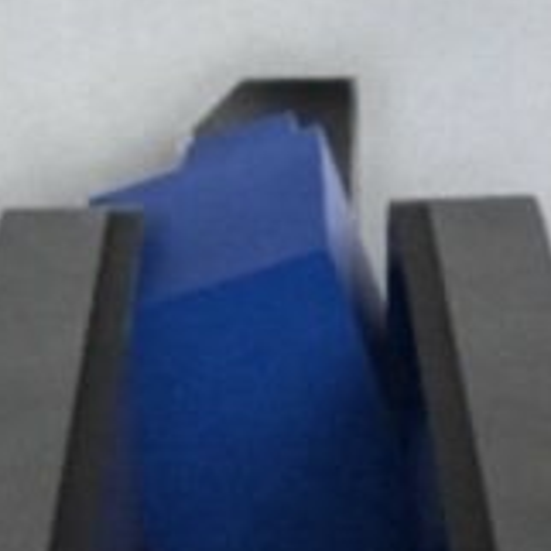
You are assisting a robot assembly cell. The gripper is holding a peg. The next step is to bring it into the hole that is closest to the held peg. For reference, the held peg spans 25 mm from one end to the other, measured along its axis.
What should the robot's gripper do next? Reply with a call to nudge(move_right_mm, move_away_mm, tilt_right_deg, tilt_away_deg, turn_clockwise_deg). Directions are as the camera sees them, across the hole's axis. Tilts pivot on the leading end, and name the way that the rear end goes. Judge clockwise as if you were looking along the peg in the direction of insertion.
nudge(-0.1, 0.2, -1, 1, 0)

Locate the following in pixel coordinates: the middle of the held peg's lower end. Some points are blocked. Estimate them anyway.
(271, 263)

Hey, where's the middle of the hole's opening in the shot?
(270, 231)

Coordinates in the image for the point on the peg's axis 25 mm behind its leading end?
(272, 490)

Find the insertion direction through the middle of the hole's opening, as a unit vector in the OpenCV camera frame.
[0.04, -0.37, 0.93]

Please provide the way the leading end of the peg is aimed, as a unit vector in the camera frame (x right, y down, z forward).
[0.03, -0.36, 0.93]

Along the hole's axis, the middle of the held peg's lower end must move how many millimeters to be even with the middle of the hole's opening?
5 mm

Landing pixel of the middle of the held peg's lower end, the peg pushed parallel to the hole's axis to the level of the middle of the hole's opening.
(271, 228)

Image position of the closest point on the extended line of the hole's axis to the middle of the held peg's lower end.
(269, 266)
